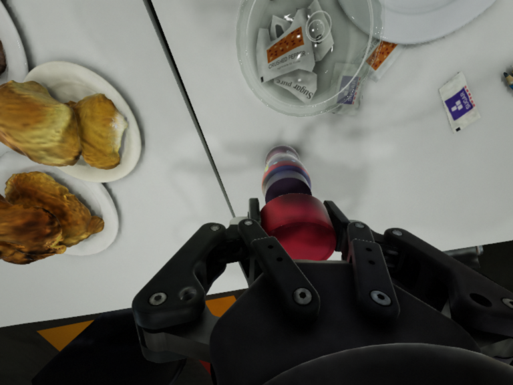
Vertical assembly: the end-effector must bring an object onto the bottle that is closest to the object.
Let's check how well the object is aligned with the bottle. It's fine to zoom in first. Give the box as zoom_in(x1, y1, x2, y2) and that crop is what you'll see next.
zoom_in(220, 140, 360, 280)
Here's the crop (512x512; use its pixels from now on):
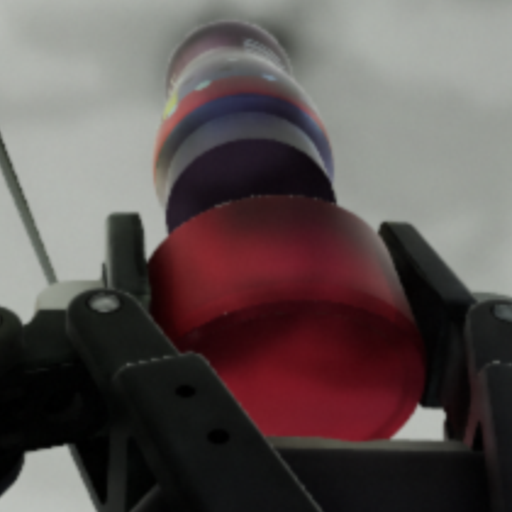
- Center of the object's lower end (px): (263, 293)
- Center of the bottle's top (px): (250, 216)
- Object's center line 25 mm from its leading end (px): (279, 389)
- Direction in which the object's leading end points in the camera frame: [0.01, -0.59, 0.80]
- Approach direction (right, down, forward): [0.05, -0.43, 0.90]
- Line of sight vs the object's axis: 44°
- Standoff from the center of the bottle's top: 34.6 mm
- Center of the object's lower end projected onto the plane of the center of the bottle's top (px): (249, 215)
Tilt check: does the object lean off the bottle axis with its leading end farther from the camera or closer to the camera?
Closer
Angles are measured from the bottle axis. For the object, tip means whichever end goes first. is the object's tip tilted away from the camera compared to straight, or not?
no
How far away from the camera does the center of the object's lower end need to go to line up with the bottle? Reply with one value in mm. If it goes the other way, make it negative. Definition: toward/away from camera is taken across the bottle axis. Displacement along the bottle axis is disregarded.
0.4
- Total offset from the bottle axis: 0.4 mm
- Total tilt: 11°
